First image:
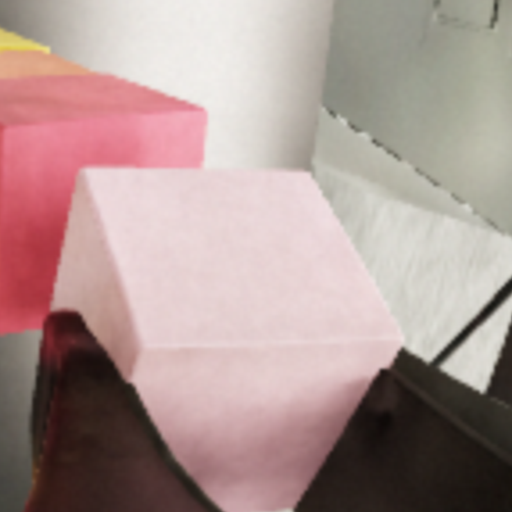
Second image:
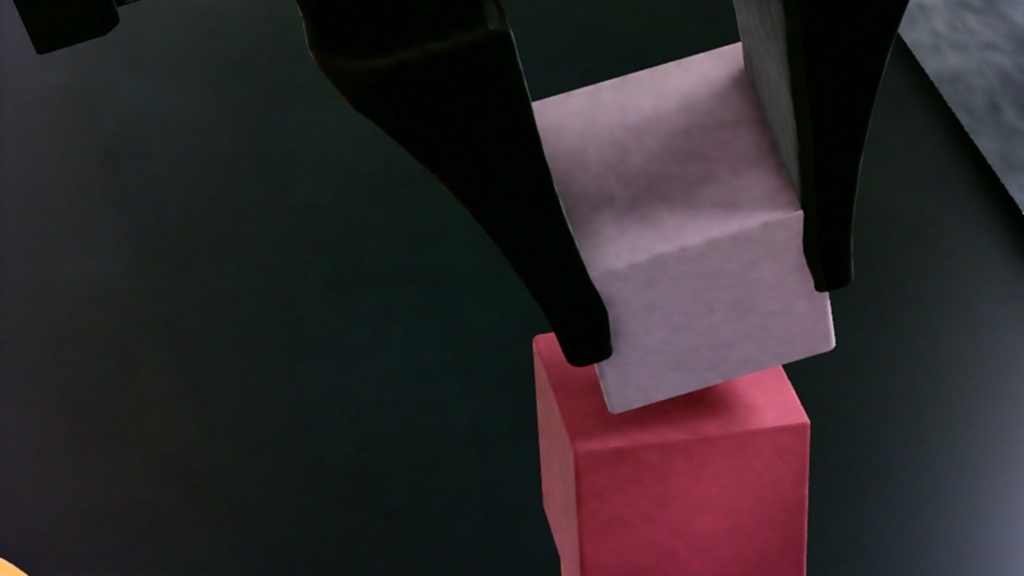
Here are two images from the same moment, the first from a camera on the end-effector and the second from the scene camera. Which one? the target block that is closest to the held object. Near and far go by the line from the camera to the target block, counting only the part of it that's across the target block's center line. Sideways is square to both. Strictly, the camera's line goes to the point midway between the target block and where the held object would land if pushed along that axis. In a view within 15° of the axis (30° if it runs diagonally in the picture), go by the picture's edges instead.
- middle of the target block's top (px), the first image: (105, 223)
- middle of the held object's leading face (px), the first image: (171, 262)
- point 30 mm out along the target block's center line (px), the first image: (208, 301)
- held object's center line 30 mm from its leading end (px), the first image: (230, 421)
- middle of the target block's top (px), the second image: (666, 372)
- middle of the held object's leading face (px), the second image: (693, 296)
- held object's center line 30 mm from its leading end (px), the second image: (665, 167)
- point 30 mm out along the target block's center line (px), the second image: (664, 204)
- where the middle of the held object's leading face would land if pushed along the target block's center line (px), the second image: (693, 374)
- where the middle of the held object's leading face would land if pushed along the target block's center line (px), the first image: (126, 229)
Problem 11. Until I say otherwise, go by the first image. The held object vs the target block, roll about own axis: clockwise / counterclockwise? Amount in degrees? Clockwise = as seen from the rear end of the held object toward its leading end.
0 degrees
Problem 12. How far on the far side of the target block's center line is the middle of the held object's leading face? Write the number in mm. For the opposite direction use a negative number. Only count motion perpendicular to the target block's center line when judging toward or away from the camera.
4.1
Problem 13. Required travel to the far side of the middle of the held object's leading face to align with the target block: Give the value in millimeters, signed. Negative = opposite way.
-4.1
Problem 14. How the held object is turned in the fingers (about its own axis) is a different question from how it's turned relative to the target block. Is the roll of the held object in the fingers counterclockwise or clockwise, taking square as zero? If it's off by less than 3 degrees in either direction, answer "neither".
neither
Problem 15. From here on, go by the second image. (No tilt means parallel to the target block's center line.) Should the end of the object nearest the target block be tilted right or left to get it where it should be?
left
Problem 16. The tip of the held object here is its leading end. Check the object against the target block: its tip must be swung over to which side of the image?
Left
